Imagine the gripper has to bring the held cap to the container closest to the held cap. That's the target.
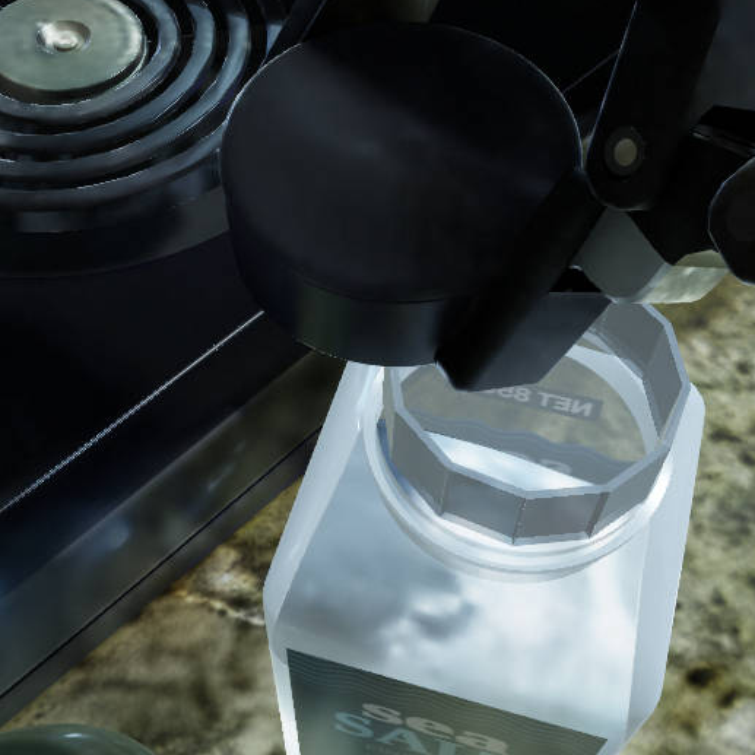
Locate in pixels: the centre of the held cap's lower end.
(400, 227)
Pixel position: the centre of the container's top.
(539, 364)
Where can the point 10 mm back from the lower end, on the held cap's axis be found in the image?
(400, 186)
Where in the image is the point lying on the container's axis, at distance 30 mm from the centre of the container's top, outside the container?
(573, 238)
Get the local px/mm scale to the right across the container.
6.2
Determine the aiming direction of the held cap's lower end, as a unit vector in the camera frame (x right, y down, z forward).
[-0.04, 0.48, 0.88]
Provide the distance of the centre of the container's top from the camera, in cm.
17.7 cm
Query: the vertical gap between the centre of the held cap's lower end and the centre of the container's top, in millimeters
5.4
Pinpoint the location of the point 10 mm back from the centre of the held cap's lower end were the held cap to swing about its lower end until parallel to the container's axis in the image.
(404, 184)
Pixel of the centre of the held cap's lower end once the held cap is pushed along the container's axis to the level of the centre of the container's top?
(399, 249)
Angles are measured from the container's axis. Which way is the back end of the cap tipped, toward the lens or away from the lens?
Toward the lens
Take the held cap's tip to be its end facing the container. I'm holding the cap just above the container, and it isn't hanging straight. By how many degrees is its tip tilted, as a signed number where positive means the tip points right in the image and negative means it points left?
3°
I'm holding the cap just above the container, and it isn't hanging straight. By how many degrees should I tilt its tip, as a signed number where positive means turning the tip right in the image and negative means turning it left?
-3°
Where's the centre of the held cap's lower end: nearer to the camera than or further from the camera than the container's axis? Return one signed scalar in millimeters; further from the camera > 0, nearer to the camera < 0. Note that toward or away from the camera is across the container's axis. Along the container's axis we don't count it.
+19.2
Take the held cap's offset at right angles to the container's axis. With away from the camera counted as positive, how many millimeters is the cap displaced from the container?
19.2 mm
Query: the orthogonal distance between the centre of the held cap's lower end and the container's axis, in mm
32.2
